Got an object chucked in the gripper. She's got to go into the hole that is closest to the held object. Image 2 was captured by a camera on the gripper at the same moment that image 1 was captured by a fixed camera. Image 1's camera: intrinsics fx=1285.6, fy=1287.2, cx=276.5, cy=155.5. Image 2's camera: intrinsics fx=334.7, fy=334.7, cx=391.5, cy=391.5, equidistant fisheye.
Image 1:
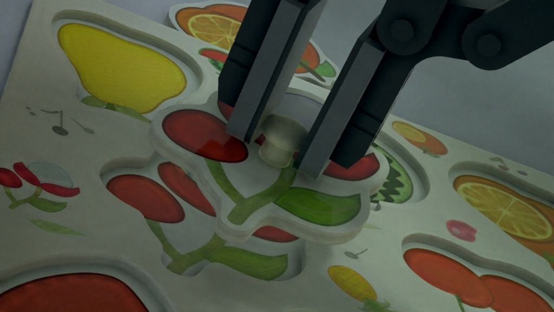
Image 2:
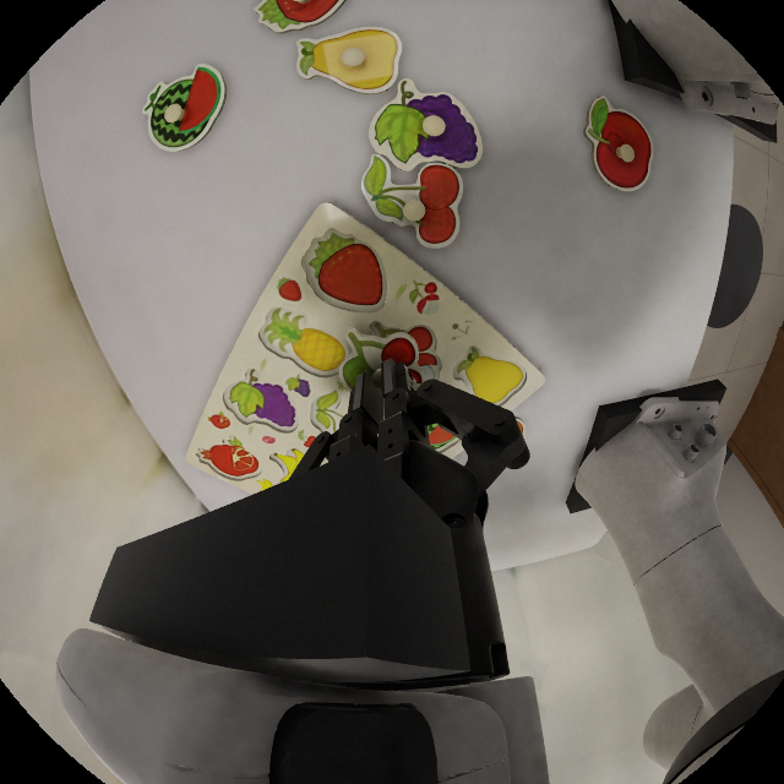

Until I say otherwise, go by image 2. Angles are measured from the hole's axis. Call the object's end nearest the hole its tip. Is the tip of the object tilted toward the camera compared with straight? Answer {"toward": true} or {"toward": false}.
{"toward": false}
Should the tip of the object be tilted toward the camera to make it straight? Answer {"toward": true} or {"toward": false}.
{"toward": true}
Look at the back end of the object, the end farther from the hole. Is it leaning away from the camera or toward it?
Toward it
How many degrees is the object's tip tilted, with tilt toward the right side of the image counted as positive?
2°
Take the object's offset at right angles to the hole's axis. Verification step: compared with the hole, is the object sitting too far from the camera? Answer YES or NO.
NO
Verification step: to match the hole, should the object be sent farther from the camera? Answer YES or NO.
YES
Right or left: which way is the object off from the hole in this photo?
It's off to the left.
